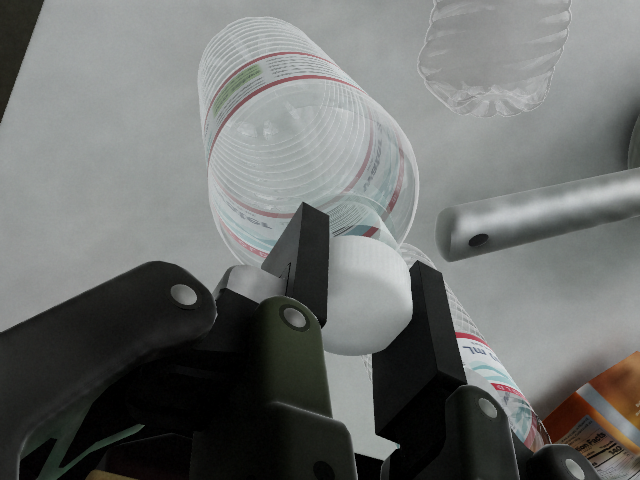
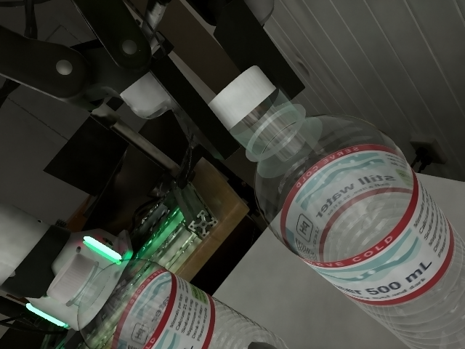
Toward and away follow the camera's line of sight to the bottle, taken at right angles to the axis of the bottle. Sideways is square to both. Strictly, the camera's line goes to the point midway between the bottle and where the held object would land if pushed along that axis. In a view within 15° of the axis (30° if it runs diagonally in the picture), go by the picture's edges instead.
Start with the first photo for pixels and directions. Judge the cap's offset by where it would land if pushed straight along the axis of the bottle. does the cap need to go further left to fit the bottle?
no

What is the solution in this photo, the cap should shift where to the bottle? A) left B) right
B

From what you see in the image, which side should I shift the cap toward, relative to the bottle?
The right

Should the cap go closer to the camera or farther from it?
Closer

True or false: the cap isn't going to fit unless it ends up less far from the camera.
True

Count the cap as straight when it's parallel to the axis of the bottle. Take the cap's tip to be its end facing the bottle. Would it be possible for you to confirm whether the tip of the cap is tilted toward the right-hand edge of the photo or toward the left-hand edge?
It is tilted toward the right-hand edge.
